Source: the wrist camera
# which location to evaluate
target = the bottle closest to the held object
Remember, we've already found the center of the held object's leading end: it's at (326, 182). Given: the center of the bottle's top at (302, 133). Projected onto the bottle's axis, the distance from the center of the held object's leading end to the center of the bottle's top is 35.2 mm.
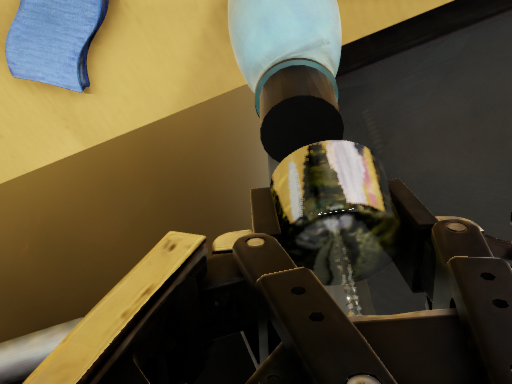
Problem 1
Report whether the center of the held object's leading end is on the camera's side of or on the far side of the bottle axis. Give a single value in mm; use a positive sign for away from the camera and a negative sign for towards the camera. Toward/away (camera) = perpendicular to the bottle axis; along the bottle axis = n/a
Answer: -0.2
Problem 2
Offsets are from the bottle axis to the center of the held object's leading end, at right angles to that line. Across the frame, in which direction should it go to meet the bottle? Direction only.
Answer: left
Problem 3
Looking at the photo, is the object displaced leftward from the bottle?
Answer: No
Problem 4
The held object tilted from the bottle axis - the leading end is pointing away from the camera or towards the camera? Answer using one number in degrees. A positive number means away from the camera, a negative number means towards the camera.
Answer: -9
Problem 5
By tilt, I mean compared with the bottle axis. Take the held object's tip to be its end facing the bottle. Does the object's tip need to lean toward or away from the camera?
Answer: It needs to lean away from the camera.
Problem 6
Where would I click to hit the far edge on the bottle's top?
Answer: (308, 167)
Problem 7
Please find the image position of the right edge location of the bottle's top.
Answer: (344, 124)
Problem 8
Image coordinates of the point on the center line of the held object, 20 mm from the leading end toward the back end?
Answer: (335, 227)
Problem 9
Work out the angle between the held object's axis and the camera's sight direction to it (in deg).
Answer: 46
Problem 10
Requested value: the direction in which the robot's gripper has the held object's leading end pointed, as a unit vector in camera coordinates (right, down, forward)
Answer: [-0.04, -0.72, 0.69]
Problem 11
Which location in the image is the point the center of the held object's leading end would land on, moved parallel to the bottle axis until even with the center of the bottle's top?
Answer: (315, 130)
